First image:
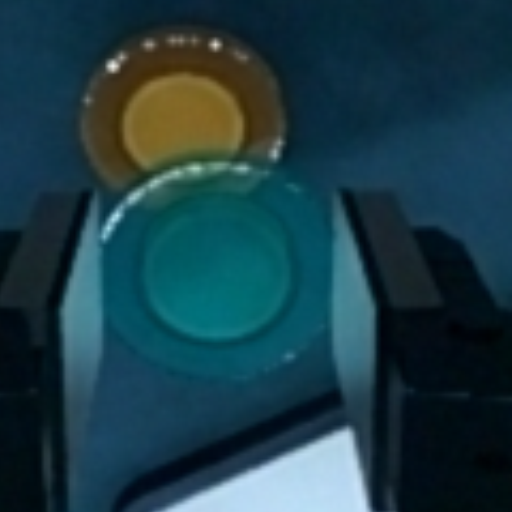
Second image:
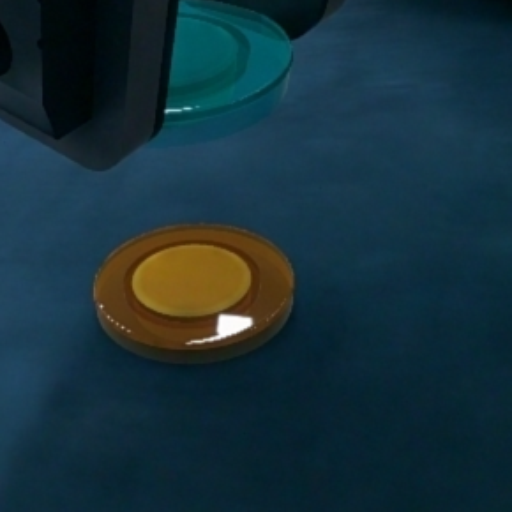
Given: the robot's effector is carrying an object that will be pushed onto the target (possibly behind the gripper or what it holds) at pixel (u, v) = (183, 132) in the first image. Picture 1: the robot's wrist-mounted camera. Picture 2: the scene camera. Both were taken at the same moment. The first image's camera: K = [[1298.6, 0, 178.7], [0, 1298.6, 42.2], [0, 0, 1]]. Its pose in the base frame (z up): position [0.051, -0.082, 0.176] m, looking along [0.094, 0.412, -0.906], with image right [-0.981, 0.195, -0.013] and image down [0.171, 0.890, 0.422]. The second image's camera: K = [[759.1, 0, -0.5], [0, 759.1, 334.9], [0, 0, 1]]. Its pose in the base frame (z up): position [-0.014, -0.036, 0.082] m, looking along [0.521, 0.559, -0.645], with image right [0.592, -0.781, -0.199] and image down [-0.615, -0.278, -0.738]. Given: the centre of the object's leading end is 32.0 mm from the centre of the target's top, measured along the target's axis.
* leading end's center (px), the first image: (216,253)
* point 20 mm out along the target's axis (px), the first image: (181,204)
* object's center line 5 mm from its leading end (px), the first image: (216,272)
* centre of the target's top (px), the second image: (189,273)
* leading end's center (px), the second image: (158,91)
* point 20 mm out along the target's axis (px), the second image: (184,159)
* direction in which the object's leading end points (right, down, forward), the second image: [0.12, 0.69, 0.71]
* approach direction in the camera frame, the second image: [0.20, 0.74, 0.64]
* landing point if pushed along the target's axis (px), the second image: (172,288)
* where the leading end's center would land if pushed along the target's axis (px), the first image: (213,131)
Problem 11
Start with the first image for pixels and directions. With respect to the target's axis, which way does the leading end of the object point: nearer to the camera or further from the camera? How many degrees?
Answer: further, 6°
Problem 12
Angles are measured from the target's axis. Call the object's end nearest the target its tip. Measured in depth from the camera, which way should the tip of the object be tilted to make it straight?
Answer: Toward the camera
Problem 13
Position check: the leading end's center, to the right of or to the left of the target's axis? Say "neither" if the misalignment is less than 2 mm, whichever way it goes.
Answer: right
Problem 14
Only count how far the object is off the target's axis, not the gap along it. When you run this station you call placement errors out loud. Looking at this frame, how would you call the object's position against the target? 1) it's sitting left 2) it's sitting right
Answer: 2
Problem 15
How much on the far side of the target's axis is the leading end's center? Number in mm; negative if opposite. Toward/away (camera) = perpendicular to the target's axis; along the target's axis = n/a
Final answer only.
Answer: 0
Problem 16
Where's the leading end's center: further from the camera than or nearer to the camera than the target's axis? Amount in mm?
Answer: 0 mm
